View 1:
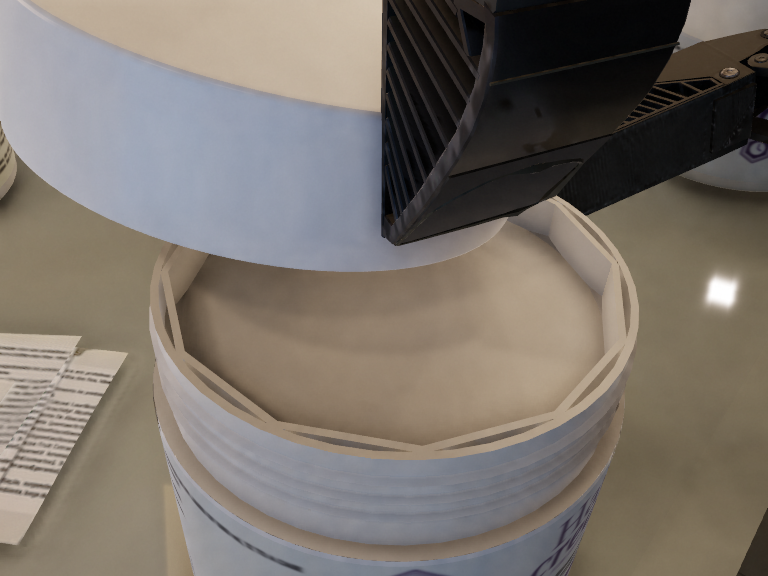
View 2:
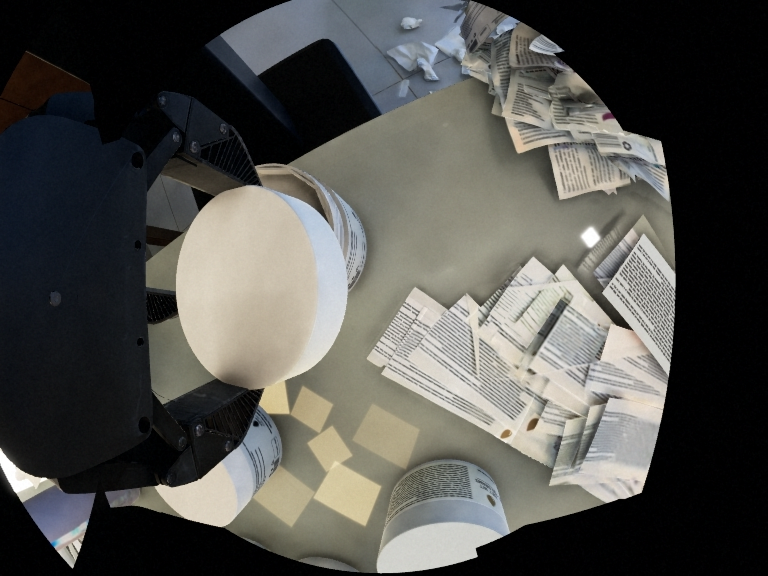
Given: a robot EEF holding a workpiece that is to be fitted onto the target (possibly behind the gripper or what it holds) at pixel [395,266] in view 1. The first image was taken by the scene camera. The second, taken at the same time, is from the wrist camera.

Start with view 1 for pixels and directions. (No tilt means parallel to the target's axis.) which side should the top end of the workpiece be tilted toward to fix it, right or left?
left

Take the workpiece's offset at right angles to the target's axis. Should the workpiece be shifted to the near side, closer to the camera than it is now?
Yes

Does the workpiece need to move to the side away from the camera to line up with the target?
No

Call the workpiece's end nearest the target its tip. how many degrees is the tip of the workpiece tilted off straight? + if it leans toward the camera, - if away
+5°

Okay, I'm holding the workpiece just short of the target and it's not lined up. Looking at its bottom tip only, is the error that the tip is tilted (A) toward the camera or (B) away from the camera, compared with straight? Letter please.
A

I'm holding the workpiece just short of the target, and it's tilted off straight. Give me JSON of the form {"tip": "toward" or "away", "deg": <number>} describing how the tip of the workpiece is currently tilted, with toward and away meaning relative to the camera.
{"tip": "toward", "deg": 5}

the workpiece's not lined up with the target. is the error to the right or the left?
to the left

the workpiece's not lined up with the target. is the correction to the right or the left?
to the right

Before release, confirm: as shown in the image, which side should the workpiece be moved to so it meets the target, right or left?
Right
